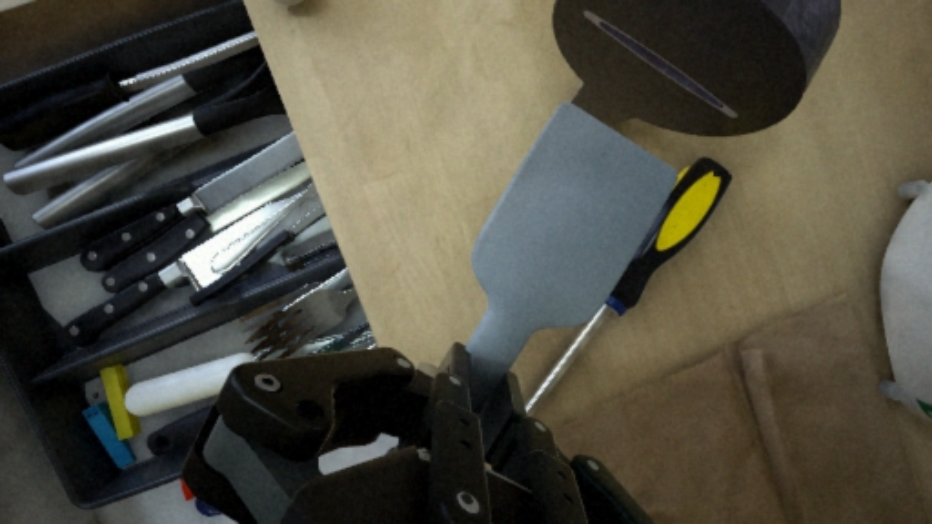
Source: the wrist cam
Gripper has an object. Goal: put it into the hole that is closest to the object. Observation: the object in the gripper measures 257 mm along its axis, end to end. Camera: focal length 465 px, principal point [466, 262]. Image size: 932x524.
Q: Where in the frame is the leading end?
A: [623, 136]

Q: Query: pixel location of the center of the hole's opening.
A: [662, 65]

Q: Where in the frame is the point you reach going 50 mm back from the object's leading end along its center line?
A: [554, 251]

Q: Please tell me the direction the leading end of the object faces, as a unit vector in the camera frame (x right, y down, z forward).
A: [0.50, -0.86, -0.13]

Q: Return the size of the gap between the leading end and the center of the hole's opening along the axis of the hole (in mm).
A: 31 mm

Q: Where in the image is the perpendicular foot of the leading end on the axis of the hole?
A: [622, 136]

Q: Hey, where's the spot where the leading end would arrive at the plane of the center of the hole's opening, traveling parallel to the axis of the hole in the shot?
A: [663, 65]

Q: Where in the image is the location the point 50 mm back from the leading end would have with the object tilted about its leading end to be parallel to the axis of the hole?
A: [558, 251]

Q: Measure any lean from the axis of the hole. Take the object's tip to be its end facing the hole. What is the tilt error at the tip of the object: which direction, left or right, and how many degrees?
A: Right, 2°

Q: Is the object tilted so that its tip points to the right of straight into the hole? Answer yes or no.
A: yes

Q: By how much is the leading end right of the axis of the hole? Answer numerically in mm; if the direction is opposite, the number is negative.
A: 0

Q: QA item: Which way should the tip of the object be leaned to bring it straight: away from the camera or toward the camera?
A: The tip should be leaned 9° away from the camera.

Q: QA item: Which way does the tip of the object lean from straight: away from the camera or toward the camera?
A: The tip leans 9° toward the camera.
